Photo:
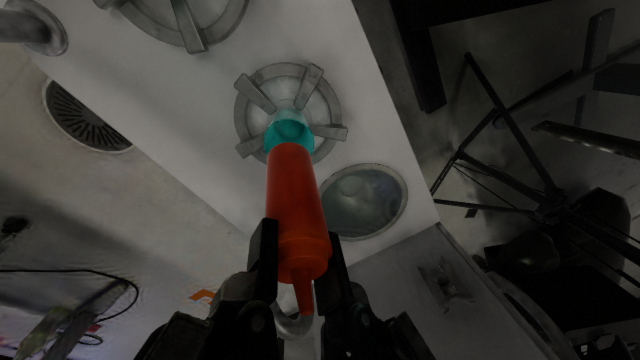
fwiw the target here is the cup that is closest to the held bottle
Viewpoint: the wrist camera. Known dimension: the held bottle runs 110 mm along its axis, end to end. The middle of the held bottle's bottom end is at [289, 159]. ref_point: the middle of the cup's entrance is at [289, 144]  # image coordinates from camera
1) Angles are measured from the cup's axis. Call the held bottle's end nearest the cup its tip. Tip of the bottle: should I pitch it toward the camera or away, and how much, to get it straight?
Away, 12°
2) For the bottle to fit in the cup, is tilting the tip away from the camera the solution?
Yes
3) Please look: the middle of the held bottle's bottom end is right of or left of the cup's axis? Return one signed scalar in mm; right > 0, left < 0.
+1
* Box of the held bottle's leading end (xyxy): [267, 141, 310, 175]
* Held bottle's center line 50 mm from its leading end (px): [289, 207]
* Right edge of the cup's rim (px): [313, 145]
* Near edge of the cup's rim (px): [290, 119]
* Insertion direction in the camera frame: [-0.11, -0.52, 0.85]
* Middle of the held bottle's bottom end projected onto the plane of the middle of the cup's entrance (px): [289, 144]
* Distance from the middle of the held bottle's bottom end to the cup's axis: 1 mm
